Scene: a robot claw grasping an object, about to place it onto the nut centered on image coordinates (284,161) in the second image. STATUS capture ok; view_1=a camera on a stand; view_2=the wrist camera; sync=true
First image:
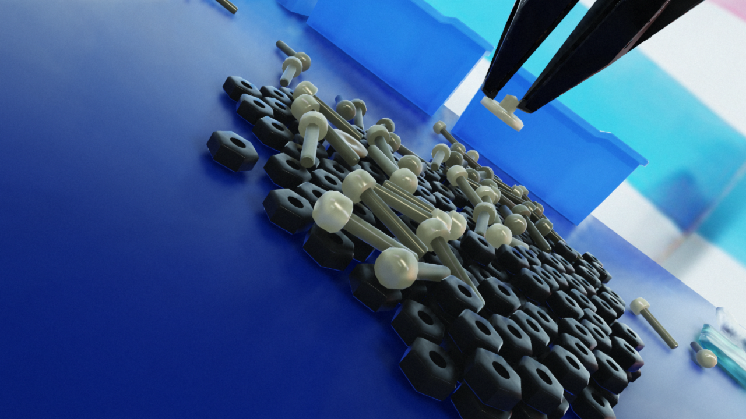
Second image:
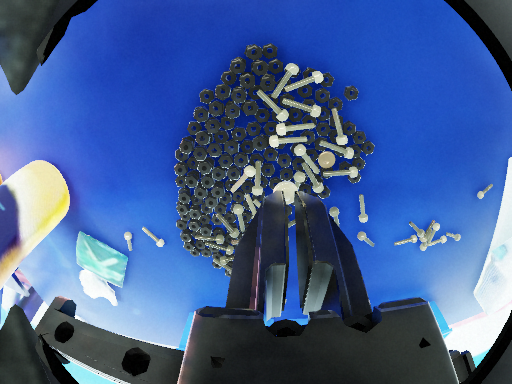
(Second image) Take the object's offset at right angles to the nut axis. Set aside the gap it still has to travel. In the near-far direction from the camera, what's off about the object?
It's too far from the camera.

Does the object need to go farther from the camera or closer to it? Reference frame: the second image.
Closer to the camera, by 5.0 mm.
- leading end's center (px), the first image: (499,116)
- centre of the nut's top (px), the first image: (426,204)
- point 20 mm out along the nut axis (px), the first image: (479,138)
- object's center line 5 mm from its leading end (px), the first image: (513,99)
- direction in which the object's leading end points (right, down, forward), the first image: [-0.57, 0.75, 0.34]
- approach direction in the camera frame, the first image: [-0.56, 0.76, 0.33]
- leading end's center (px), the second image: (285,192)
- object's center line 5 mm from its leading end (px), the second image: (286,197)
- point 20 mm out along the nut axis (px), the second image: (287,176)
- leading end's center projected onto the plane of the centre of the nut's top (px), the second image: (282,170)
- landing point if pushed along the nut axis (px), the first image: (432,201)
